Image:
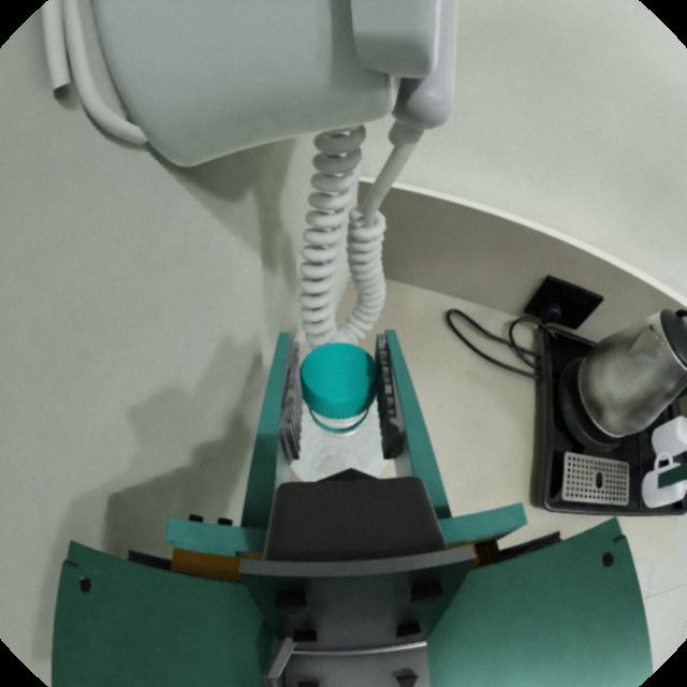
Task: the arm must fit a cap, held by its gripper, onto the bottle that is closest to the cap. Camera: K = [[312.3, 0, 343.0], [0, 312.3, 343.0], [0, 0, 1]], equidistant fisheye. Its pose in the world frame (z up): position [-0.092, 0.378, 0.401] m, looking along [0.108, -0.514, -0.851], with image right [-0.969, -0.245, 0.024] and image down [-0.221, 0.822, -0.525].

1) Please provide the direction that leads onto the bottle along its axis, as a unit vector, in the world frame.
[0.00, 0.00, -1.00]

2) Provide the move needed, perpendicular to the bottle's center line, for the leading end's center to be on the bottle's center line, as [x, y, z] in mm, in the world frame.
[0.3, -1.8, 0.0]

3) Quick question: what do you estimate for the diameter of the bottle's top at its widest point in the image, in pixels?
62 px

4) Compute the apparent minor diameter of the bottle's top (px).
56 px

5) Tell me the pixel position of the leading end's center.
(339, 387)

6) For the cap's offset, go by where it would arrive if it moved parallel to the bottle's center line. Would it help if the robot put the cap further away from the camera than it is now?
Yes

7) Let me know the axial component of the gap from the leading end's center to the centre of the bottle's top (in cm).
1.0 cm

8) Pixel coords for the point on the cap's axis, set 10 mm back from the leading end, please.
(339, 372)

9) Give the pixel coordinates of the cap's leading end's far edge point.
(340, 359)

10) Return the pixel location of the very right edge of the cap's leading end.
(377, 387)

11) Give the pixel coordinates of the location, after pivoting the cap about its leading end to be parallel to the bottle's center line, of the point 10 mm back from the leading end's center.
(339, 377)

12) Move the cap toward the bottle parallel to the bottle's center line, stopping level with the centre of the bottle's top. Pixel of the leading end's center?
(338, 396)

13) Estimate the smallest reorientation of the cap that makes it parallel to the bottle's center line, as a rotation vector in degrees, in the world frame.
[-13, -4, 0]

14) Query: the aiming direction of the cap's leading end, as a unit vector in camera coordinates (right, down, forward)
[-0.01, 0.72, 0.70]

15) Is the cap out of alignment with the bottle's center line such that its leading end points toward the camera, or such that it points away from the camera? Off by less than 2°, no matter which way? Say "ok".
toward

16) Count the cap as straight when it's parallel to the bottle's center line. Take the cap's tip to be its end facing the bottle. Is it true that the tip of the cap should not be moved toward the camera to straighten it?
Yes

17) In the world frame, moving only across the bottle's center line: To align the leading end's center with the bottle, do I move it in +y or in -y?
-y

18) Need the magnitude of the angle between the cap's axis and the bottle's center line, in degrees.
14°
